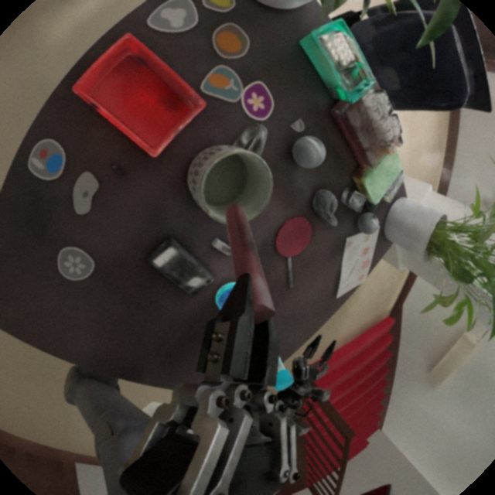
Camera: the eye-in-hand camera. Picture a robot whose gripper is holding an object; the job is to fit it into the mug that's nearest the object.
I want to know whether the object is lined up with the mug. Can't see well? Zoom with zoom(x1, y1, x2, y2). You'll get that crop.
zoom(100, 80, 310, 290)
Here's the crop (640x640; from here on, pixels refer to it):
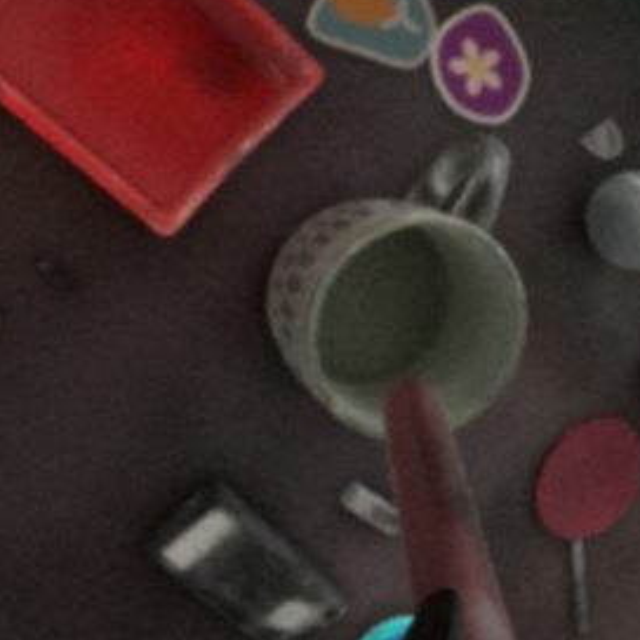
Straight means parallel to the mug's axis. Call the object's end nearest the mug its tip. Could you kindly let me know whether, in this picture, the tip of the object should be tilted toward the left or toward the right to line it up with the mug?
The tip should be tilted toward the left.
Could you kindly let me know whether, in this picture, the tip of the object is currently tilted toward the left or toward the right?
The tip is tilted toward the right.
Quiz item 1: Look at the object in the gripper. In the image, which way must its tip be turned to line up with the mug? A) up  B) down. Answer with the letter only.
B
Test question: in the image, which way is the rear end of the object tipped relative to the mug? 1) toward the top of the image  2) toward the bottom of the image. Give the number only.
2
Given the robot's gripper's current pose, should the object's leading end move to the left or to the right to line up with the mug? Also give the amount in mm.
29.7 mm right
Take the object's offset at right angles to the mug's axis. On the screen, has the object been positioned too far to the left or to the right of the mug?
It has been positioned too far to the left.
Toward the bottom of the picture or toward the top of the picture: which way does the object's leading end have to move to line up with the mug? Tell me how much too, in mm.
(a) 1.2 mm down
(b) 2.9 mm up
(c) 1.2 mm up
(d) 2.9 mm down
b
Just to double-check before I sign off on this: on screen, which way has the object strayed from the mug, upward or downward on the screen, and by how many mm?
Downward, 2.9 mm
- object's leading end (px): (411, 403)
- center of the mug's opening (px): (423, 332)
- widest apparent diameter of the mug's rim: 218 px
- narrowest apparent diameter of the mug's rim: 195 px
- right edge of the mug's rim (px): (520, 322)
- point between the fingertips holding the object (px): (468, 608)
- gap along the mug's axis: 65.3 mm
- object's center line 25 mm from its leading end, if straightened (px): (444, 432)
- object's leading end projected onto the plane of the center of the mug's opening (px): (351, 349)
